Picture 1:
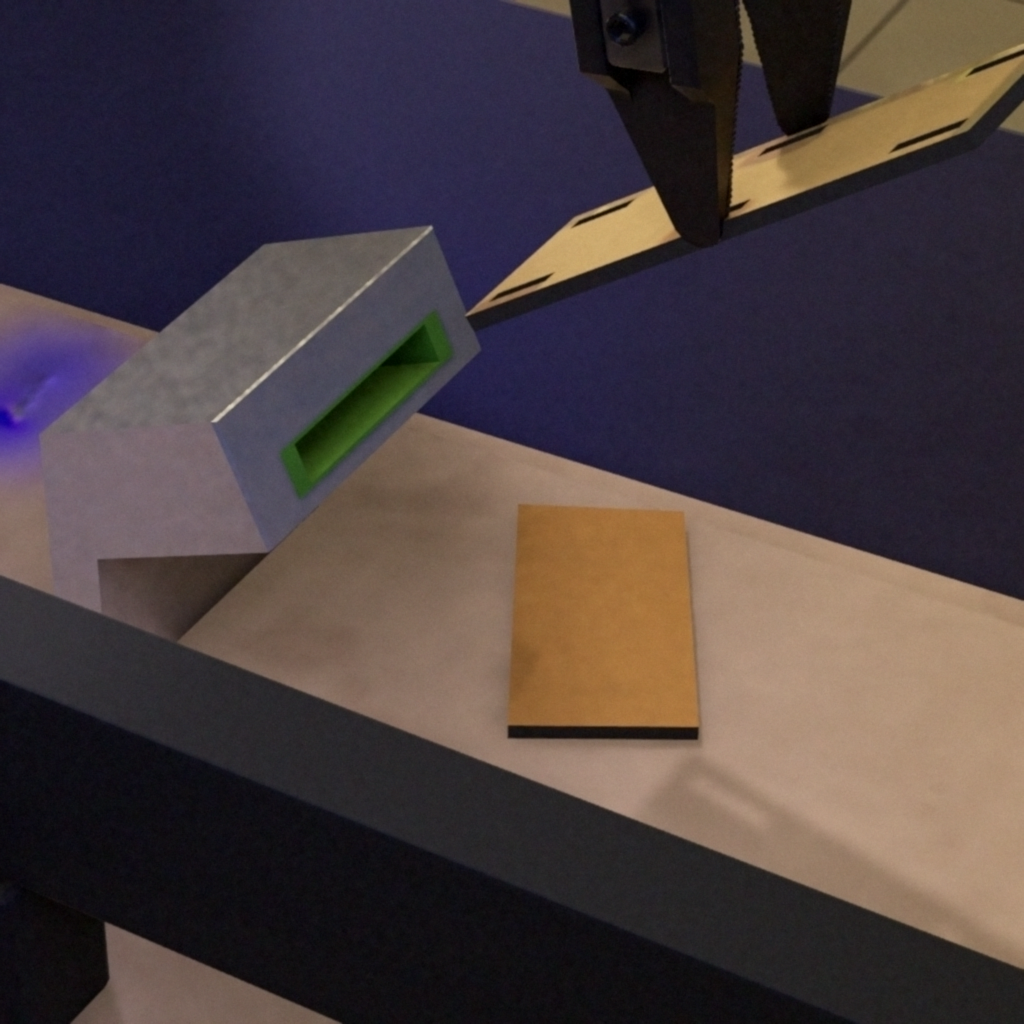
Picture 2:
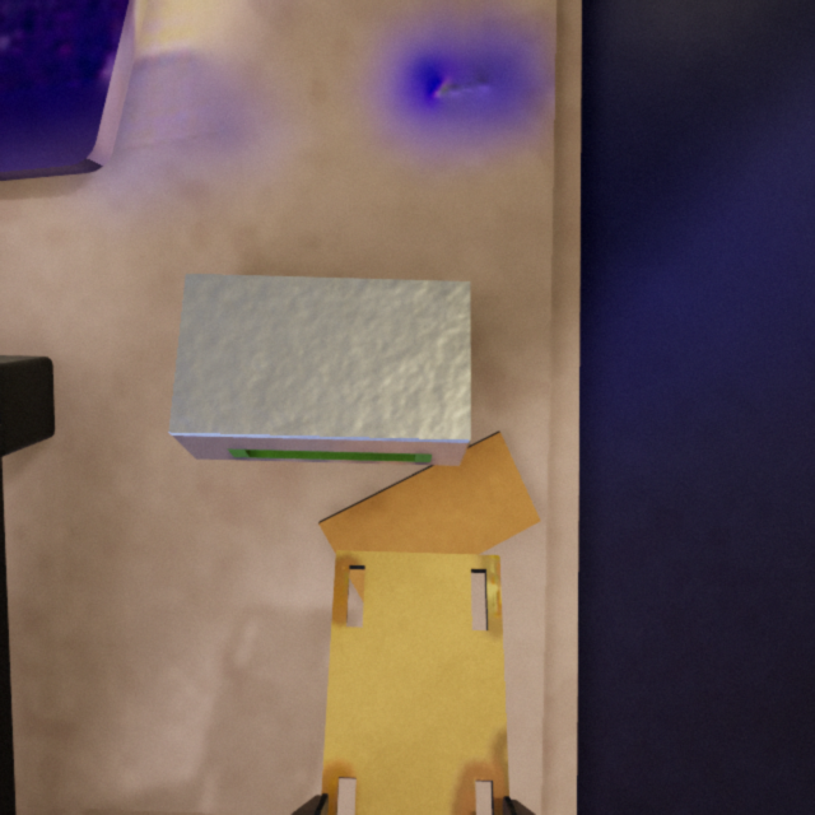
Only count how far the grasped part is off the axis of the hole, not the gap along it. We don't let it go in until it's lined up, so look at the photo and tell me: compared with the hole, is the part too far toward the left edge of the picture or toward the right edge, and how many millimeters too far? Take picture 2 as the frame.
Toward the right edge, 20.5 mm

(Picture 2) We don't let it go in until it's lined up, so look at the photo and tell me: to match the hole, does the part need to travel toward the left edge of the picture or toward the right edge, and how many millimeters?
Toward the left edge, 20.5 mm

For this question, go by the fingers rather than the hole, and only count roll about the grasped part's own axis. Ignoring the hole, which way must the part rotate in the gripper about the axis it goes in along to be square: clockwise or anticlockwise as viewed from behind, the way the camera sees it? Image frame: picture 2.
anticlockwise

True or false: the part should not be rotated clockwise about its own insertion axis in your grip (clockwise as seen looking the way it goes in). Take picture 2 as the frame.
True

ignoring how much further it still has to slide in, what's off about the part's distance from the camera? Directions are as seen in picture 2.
it's too close

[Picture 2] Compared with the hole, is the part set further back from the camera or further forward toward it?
Further forward

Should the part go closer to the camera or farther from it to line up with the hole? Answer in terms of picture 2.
Farther

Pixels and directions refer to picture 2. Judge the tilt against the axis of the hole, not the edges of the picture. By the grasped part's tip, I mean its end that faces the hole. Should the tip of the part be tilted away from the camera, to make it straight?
No
